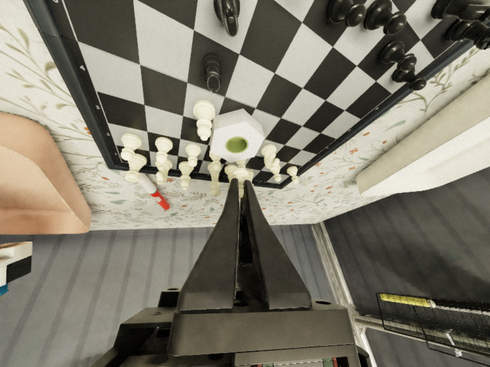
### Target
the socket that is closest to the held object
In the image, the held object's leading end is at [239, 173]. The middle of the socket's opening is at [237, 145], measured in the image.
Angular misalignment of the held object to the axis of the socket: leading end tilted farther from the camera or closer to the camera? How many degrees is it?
8 degrees farther

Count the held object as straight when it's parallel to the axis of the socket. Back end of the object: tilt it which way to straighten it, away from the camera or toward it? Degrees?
Away from the camera, 8°

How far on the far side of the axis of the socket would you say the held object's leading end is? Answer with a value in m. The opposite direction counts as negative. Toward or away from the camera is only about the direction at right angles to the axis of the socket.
0.0041

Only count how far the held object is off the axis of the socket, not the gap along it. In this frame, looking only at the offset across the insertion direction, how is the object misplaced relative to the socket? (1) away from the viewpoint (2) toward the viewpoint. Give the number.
1

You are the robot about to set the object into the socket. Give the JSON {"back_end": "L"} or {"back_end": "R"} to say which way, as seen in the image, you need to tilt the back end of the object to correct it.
{"back_end": "R"}

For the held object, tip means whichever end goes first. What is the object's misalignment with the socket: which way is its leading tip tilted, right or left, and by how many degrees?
Right, 6 degrees
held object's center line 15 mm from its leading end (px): [239, 187]
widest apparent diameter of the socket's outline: 20 px
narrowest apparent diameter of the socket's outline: 14 px
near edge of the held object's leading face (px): [239, 167]
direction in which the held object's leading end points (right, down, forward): [-0.01, -0.80, 0.60]
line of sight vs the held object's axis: 49 degrees
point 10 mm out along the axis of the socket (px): [238, 153]
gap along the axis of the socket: 0.0290 m
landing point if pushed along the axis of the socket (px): [236, 148]
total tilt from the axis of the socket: 10 degrees
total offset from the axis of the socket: 0.0042 m
